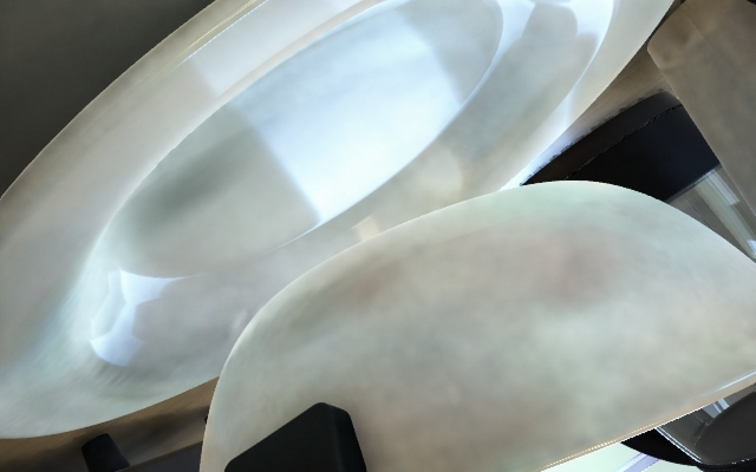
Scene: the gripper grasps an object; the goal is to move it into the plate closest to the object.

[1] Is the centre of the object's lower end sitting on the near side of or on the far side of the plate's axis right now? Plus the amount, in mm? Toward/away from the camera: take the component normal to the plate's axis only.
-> Far side, 16.8 mm

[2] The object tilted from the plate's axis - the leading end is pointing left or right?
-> Right
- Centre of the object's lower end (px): [421, 247]
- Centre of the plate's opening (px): [384, 185]
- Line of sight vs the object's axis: 79.5°
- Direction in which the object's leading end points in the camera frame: [-0.35, -0.91, 0.22]
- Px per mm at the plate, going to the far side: 1.2
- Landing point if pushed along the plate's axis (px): [390, 203]
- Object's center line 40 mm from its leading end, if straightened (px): [521, 390]
